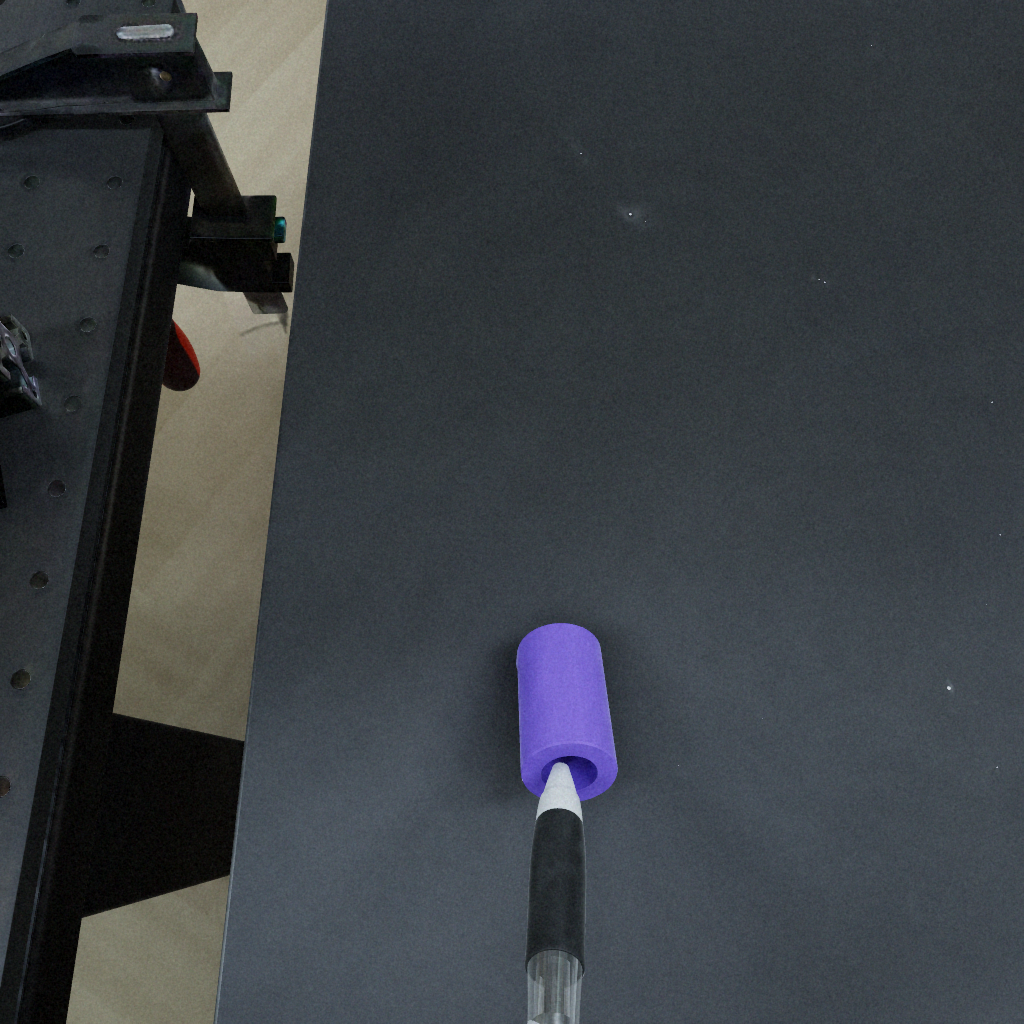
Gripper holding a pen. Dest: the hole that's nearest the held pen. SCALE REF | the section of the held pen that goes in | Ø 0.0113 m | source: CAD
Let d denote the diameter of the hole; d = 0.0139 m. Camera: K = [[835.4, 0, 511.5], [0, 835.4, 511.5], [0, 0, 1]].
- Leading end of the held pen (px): (560, 768)
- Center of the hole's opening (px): (569, 774)
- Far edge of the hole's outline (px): (570, 791)
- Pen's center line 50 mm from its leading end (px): (555, 953)
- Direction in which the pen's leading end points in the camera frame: [0.07, -0.41, 0.91]
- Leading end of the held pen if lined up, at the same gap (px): (569, 778)
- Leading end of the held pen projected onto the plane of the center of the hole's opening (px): (560, 763)

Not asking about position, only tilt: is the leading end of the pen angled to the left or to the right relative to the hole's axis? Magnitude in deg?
Right, 4°

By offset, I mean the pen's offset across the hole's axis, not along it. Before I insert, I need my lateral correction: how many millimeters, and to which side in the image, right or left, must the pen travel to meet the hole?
2.0 mm, right

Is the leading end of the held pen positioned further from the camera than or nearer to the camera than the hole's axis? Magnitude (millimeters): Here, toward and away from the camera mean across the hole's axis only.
Nearer, 4.4 mm

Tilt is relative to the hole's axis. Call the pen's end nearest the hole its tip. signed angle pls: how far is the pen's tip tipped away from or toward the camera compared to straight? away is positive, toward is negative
+12°

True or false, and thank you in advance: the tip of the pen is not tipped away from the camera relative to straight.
False
